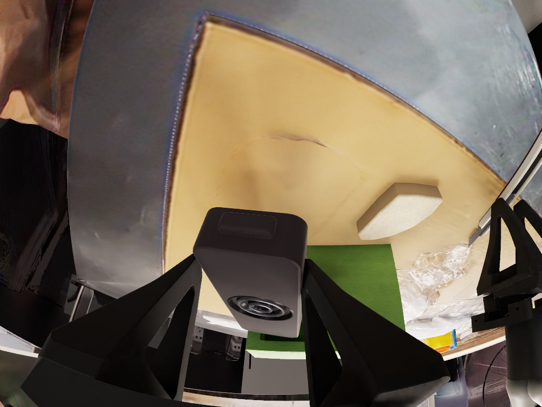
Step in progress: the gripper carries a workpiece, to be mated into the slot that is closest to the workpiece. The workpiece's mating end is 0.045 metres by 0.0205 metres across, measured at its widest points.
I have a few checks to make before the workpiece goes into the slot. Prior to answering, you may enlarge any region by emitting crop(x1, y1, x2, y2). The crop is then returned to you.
crop(160, 190, 370, 400)
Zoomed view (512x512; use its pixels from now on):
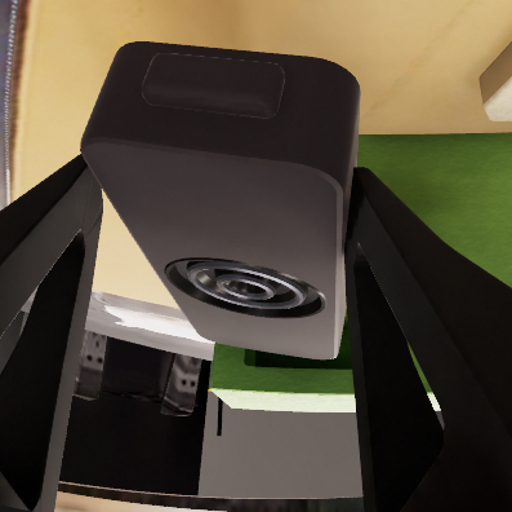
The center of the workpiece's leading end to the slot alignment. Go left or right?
Right
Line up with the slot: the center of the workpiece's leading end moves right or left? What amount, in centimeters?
Right, 1.34 cm
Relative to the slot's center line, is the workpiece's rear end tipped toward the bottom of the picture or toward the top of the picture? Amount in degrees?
Up, 1 degree
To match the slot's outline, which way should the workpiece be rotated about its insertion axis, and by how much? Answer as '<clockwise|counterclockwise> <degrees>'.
counterclockwise 7
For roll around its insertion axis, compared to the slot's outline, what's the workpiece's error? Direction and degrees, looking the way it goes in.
Clockwise 7°
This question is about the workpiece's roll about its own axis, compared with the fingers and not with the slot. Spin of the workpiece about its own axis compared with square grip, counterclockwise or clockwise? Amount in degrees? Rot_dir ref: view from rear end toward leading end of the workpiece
Clockwise, 10 degrees
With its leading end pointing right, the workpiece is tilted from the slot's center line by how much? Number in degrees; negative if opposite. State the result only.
1
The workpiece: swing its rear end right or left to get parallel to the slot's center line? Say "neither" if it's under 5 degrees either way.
neither
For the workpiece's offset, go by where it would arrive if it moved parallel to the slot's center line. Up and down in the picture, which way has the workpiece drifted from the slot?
Up
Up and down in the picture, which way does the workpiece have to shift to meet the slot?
Down
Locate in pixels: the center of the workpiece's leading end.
(274, 324)
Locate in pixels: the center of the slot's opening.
(316, 337)
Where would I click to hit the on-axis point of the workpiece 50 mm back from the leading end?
(258, 273)
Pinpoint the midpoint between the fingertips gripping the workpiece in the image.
(223, 187)
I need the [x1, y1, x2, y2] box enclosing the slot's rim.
[242, 303, 387, 369]
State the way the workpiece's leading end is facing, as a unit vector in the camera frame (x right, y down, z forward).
[0.09, 0.66, 0.74]
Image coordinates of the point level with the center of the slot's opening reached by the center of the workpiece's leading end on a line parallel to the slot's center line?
(274, 327)
